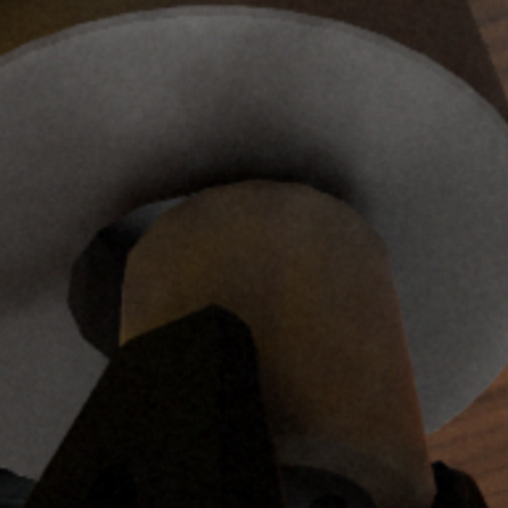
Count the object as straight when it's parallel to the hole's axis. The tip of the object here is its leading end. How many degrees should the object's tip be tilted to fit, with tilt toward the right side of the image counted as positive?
-2°
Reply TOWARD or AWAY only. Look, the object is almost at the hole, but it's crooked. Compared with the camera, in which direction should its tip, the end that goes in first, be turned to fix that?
AWAY
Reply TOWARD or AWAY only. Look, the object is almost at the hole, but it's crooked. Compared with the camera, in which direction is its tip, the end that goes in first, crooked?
TOWARD
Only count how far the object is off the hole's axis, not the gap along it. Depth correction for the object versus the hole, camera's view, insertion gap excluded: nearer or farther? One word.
farther
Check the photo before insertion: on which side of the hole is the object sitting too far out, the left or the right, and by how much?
The right, 6.6 mm
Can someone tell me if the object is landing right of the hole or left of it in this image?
It's landing right of it.
